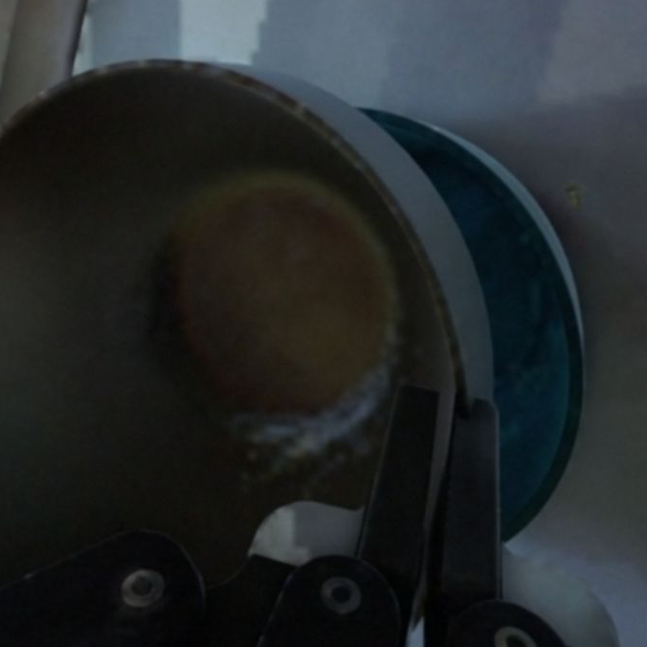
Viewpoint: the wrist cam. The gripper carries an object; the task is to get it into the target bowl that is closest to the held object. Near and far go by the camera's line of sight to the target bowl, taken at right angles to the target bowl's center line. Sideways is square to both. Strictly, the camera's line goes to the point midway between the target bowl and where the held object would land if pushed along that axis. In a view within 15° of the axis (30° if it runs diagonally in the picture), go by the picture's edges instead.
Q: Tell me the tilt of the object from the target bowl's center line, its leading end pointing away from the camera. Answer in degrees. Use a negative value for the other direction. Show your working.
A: If it were straight, the object would be seen about 36° from end-on
It's seen about 28° from end-on
Its tail end leans 36 - 28 = 8° closer to the camera, so its leading end points farther from the camera
Answer: 8
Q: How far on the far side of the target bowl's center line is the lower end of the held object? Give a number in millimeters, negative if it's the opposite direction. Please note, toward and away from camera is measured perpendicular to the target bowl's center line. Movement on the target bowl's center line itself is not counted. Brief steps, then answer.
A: Leading end at [282, 293], target bowl at [345, 330]
Gap along the axis ≈ 6.4 mm
Pushed straight in, it lands at [295, 286]
Its miss has a component of 24.4 px farther from the camera
Scale that way ≈ 3.13 px/mm
Offset = 24.4 / 3.13 = 7.8 mm
Answer: 7.8
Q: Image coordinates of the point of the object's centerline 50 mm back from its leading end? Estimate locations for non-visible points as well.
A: [176, 358]
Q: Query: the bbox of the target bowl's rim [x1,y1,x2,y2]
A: [183, 119, 567, 557]
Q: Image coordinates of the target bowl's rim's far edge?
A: [205, 409]
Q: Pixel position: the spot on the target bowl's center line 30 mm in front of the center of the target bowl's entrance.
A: [283, 373]
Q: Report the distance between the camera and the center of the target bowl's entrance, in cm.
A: 18.5 cm
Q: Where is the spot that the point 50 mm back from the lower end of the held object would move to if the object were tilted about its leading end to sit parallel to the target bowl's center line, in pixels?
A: [146, 360]
